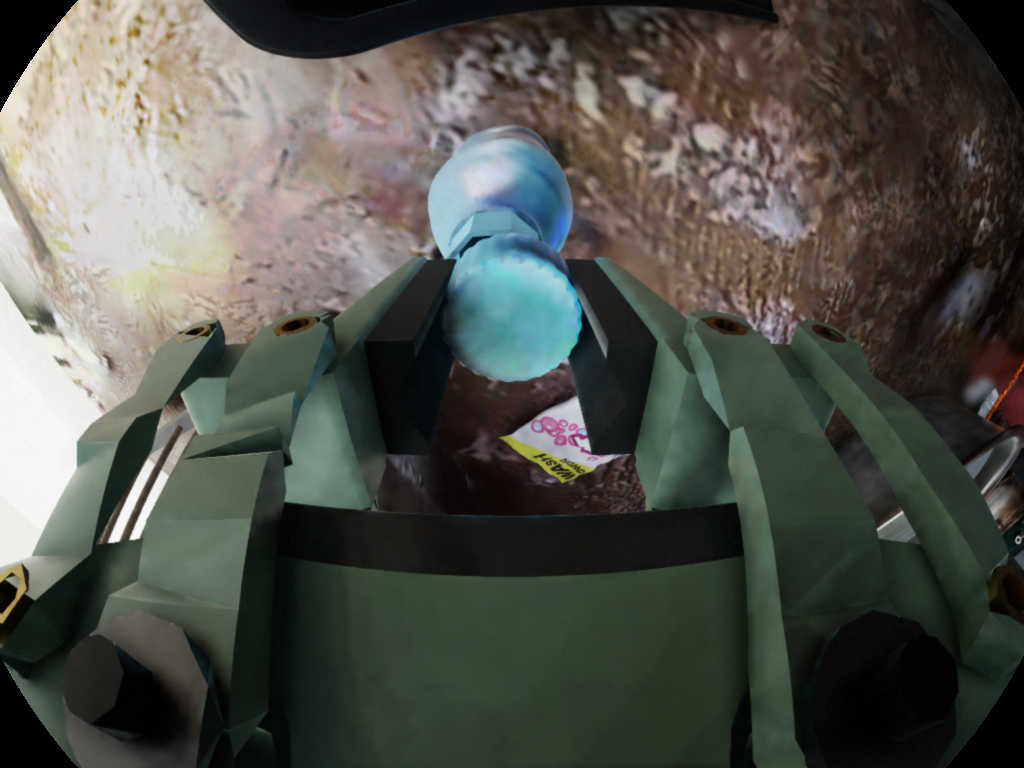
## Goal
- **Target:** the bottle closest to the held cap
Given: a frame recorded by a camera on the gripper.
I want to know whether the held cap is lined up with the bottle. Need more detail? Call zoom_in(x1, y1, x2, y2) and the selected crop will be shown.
zoom_in(390, 150, 640, 400)
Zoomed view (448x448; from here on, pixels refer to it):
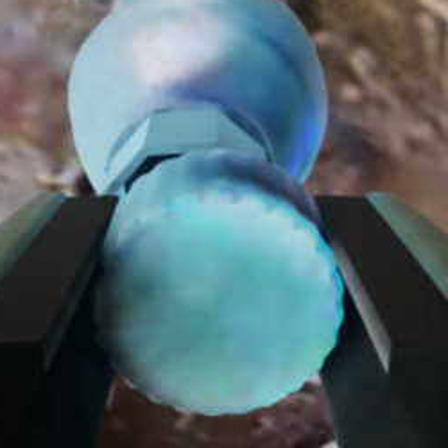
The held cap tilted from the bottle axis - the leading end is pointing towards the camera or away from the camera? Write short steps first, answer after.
Leading end at x=217, y=253
10 mm back along its center line: x=217, y=282
If it were straight, that would be at x=217, y=288
The difference has a component of 6.1 px towards the camera
At about 6.53 px/mm, that's 6.1 / 6.53 = 0.9 mm
Its back end leans asin(0.9 / 10) = 5° that way, so its leading end points away from the camera
Final answer: away
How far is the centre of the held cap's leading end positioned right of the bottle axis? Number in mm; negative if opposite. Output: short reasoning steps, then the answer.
Leading end at x=217, y=253, bottle at x=187, y=223
Gap along the axis ≈ 3.5 mm
Pushed straight on, it lands at x=217, y=241
Its miss has a component of 30.2 px right
Scale that way ≈ 6.85 px/mm
Offset = 30.2 / 6.85 = 4.4 mm
Final answer: 4.4
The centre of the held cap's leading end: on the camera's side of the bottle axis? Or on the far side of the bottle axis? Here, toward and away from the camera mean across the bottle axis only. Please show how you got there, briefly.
Leading end at x=217, y=253, bottle at x=187, y=223
Gap along the axis ≈ 3.5 mm
Pushed straight on, it lands at x=217, y=241
Its miss has a component of 17.6 px away from the camera
Scale that way ≈ 6.07 px/mm
Offset = 17.6 / 6.07 = 2.9 mm
Final answer: far side
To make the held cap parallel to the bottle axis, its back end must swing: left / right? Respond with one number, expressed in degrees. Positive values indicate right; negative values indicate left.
0
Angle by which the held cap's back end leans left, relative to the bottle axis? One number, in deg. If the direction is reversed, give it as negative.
0
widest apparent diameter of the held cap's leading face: 221 px
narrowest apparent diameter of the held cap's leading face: 202 px
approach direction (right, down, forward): [-0.01, -0.66, 0.75]
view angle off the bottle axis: 26 deg
